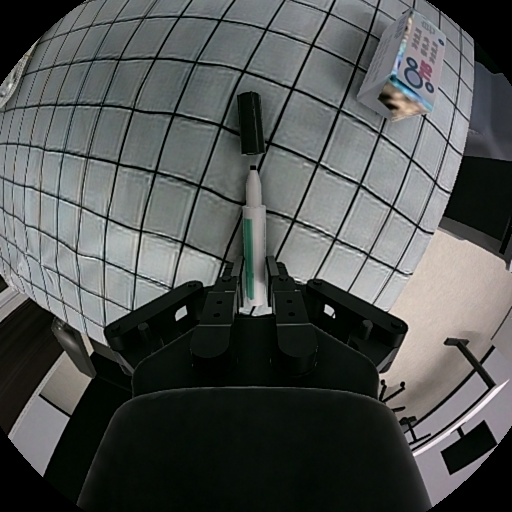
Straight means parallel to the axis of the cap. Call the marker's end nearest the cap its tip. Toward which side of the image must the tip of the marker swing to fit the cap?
Left
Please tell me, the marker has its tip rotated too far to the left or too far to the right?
Too far to the right.
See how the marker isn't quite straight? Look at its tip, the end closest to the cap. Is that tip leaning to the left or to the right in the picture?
Right
